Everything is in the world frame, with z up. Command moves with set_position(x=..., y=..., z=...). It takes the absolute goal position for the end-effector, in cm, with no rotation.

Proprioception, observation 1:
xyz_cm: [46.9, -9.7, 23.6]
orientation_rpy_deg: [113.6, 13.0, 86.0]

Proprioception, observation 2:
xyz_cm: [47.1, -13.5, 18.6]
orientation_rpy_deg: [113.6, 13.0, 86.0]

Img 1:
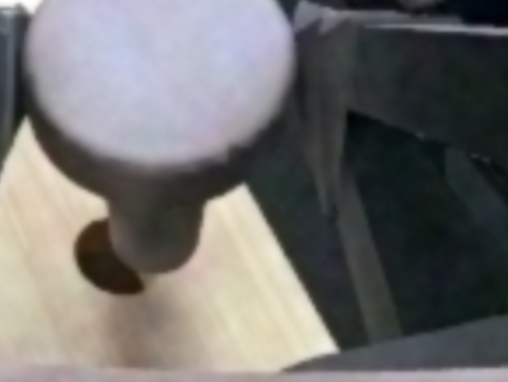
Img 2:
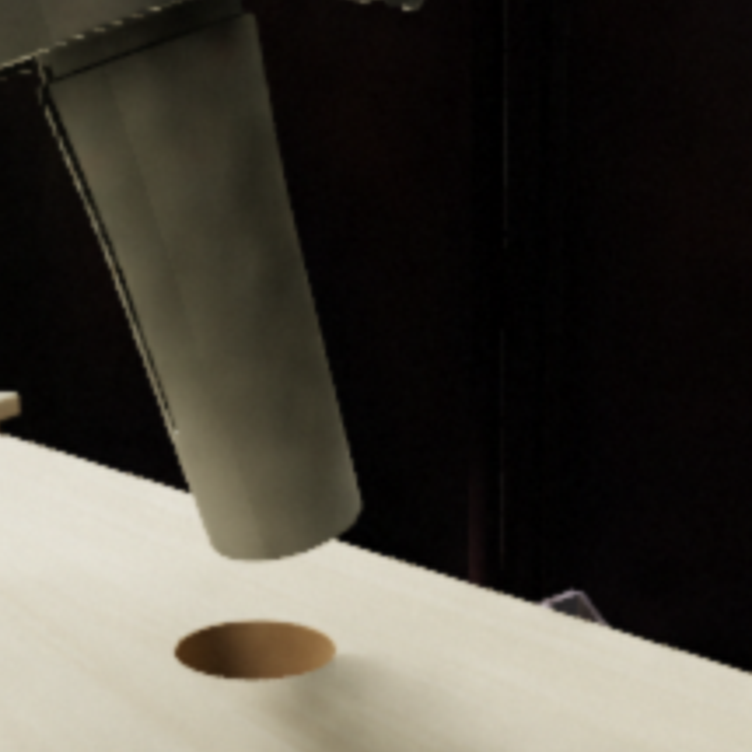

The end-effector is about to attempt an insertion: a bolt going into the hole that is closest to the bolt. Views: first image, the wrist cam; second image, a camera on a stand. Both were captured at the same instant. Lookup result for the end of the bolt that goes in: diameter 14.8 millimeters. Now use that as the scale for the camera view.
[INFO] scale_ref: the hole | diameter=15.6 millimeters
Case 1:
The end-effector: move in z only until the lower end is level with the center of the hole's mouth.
set_position(x=47.1, y=-13.5, z=17.3)
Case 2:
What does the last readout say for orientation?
[113.6, 13.0, 86.0]
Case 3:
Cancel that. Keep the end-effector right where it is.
set_position(x=47.1, y=-13.5, z=18.6)
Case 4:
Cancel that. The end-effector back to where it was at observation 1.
set_position(x=46.9, y=-9.7, z=23.6)
